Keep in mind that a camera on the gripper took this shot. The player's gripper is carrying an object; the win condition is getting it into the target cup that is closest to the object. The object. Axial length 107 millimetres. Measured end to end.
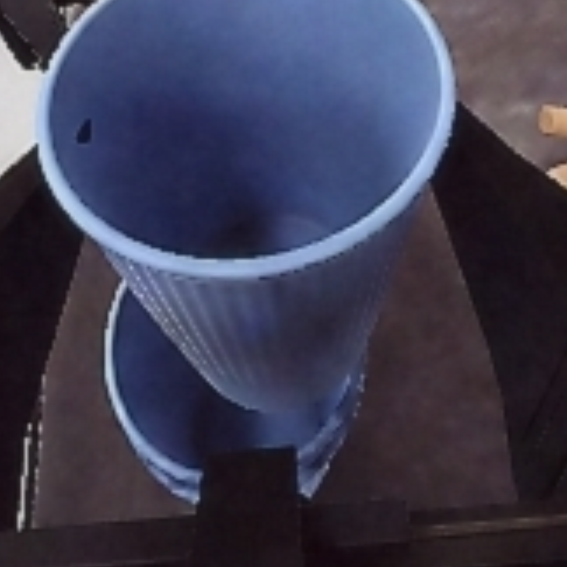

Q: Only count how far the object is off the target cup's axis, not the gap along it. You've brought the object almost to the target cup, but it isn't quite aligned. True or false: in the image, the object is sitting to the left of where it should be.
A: False
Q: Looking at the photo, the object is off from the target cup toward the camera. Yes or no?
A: Yes
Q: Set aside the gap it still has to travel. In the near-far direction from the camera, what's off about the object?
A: It's too near the camera.
